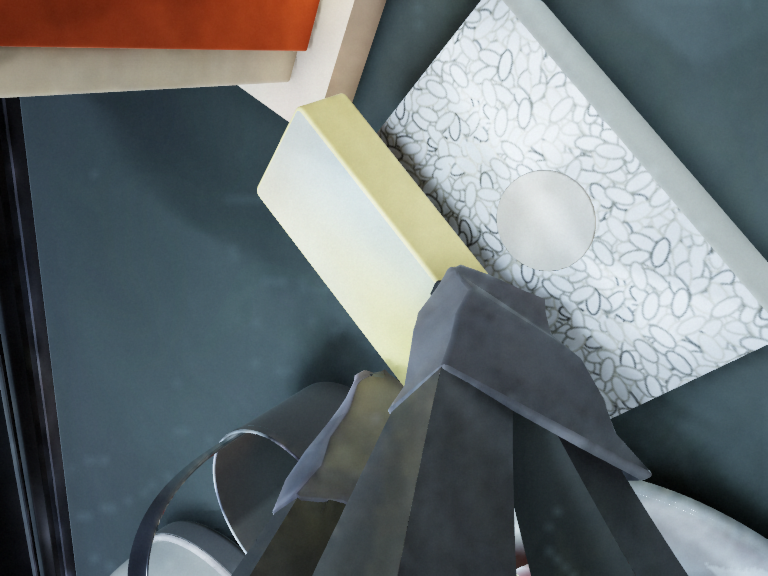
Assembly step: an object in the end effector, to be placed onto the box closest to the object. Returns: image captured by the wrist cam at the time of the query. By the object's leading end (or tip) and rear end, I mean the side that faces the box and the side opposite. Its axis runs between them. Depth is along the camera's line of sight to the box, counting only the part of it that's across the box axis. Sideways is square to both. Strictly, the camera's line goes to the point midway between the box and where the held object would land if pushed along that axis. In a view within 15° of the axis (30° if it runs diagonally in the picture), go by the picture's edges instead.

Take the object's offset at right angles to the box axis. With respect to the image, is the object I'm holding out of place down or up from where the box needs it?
down
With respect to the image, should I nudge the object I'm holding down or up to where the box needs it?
up
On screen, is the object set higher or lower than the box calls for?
lower
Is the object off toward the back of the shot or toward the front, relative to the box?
Toward the back
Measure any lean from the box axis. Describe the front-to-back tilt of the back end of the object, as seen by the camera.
Leaning away from the camera
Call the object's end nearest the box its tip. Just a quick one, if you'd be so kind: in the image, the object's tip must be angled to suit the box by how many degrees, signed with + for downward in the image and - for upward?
+5.0°
